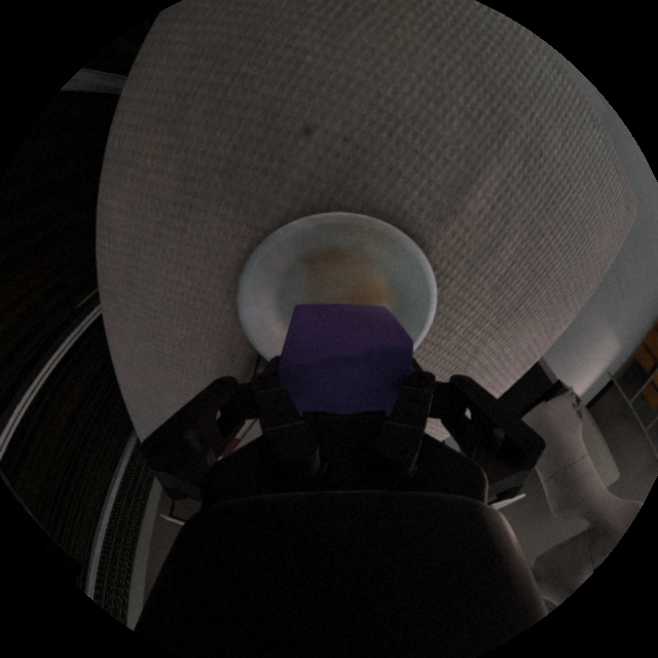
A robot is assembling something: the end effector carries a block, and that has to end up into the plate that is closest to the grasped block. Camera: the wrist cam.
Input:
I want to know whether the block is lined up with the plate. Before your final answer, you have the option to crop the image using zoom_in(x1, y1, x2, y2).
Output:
zoom_in(200, 80, 580, 460)
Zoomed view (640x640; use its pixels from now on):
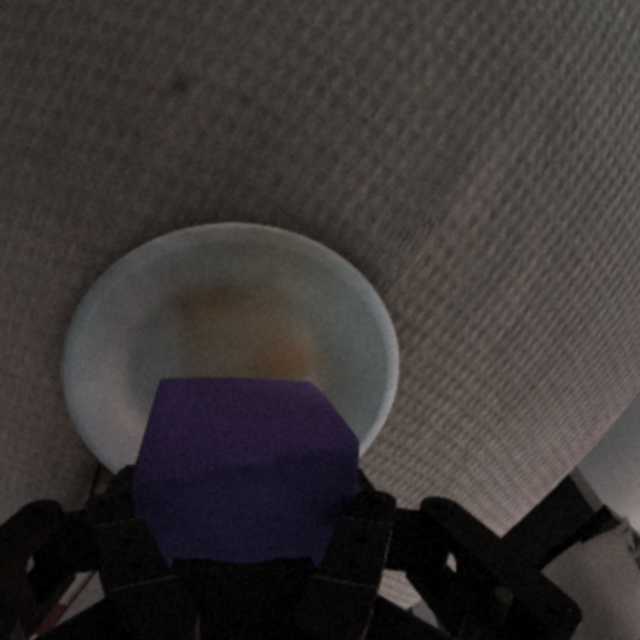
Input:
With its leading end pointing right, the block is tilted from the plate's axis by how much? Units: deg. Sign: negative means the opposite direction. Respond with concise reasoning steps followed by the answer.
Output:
Leading end at (233, 445)
50 mm back along its center line: (237, 526)
If it were straight, that would be at (238, 535)
The difference has a component of 1.4 px left
At about 2.77 px/mm, that's 1.4 / 2.77 = 0.5 mm
Its back end leans asin(0.5 / 50) = 1° that way, so its leading end points right
Final answer: 1
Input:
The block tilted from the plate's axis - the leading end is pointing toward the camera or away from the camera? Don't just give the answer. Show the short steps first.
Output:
If it were straight, the block would be seen about 41° from end-on
It's seen about 35° from end-on
Its back end leans 41 - 35 = 6° toward the camera, so its leading end points away from the camera
Final answer: away
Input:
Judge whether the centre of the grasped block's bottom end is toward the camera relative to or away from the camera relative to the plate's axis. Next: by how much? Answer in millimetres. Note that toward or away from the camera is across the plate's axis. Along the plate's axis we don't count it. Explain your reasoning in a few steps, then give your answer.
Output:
Leading end at (233, 445), plate at (227, 400)
Gap along the axis ≈ 28.7 mm
Pushed straight in, it lands at (231, 408)
Its miss has a component of 8.0 px away from the camera
Scale that way ≈ 1.62 px/mm
Offset = 8.0 / 1.62 = 4.9 mm
Final answer: away, 4.9 mm
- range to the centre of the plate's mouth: 20.8 cm
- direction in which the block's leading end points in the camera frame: [0.01, -0.52, 0.85]
